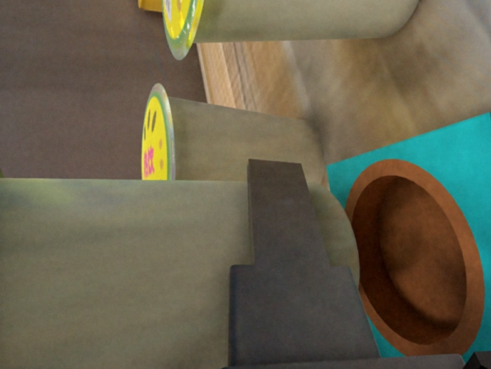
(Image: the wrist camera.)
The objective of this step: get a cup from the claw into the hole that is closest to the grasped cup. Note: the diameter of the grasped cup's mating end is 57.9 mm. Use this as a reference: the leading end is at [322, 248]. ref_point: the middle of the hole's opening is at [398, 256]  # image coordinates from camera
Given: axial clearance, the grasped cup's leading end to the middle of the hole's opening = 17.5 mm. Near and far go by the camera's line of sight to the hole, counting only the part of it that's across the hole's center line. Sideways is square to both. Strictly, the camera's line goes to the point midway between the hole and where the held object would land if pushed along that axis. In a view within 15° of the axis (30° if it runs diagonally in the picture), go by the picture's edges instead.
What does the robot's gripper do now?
Move the cup 10 mm down in the image and 24 mm toward the camera. Then push it straight in.
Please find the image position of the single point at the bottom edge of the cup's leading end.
[338, 318]
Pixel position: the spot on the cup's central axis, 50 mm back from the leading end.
[197, 278]
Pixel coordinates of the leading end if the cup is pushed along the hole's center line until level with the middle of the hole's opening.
[356, 240]
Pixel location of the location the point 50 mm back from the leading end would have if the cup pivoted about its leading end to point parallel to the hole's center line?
[197, 275]
